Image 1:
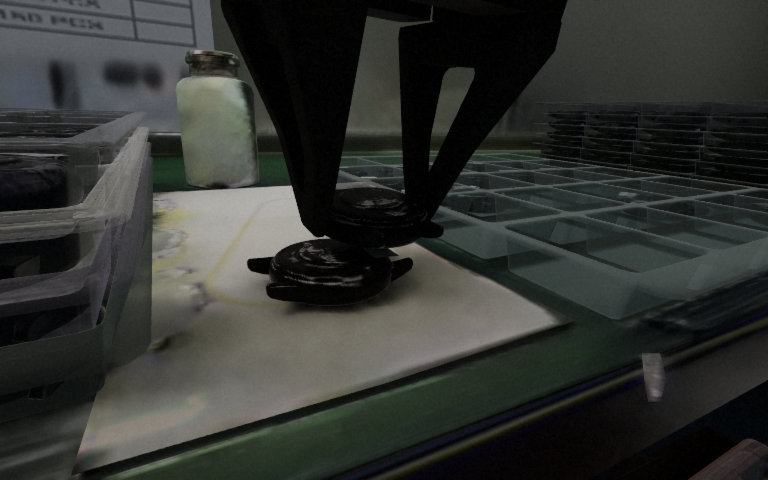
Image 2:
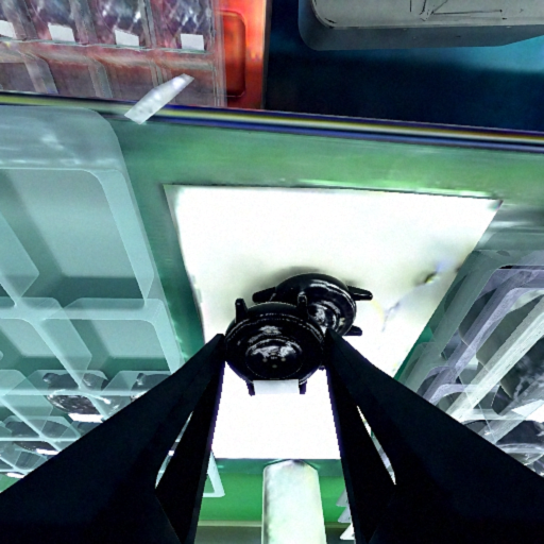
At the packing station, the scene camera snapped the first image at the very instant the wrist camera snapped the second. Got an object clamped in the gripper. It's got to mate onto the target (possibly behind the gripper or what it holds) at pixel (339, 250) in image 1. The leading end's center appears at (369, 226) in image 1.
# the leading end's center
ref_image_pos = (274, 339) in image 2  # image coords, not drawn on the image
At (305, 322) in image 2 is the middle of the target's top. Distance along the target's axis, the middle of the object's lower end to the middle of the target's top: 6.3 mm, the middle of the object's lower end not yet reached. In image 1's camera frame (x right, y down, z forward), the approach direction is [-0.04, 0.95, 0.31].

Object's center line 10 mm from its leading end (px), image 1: (371, 202)
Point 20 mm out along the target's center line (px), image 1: (339, 197)
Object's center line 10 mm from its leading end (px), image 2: (274, 356)
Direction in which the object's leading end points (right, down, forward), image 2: [0.01, -0.46, 0.89]
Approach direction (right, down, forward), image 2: [0.00, -0.57, 0.82]
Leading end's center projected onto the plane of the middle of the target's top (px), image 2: (274, 329)
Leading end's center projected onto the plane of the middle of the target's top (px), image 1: (368, 242)

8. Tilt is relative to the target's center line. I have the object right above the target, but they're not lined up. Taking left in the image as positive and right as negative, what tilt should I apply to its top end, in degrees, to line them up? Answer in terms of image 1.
4°

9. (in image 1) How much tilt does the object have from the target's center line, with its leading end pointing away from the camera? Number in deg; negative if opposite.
6

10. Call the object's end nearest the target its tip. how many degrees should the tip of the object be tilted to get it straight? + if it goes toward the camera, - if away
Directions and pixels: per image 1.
+6°

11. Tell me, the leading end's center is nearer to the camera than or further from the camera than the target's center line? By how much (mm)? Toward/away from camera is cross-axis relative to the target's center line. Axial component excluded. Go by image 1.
Further, 11.0 mm

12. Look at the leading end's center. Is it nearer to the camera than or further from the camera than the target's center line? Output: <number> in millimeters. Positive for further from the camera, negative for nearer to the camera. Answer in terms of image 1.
11.0
